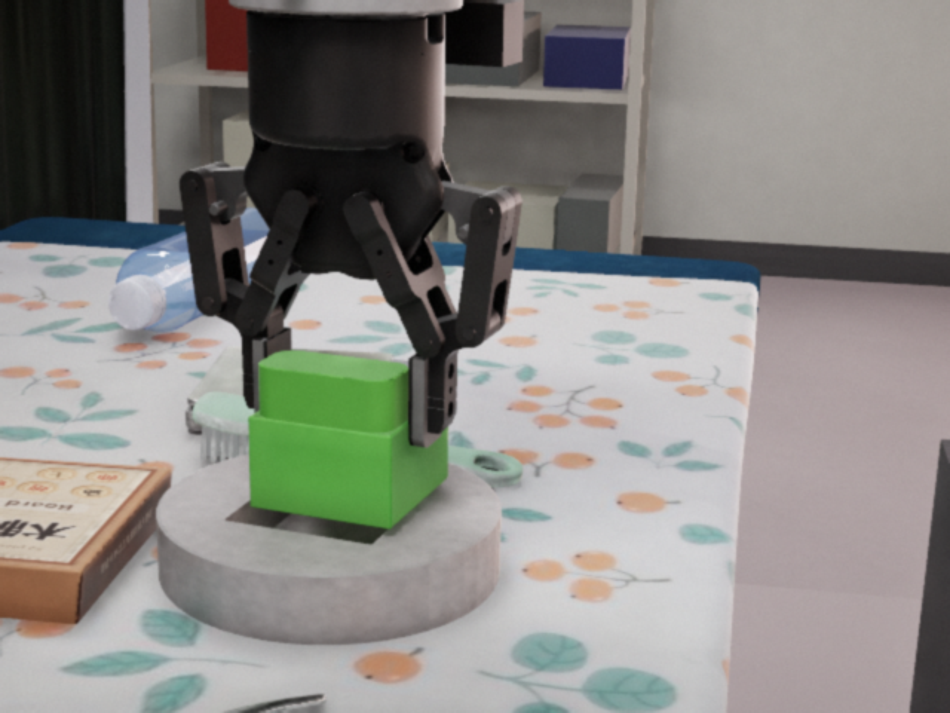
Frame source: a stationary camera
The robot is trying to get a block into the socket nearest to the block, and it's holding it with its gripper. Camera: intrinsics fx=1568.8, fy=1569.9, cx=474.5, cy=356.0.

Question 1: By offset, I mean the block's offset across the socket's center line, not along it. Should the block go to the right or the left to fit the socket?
It should go to the left.

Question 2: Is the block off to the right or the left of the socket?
It's off to the right.

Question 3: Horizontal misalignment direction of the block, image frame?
right

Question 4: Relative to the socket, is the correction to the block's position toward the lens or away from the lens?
Toward the lens

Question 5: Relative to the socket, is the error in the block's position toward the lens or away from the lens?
Away from the lens
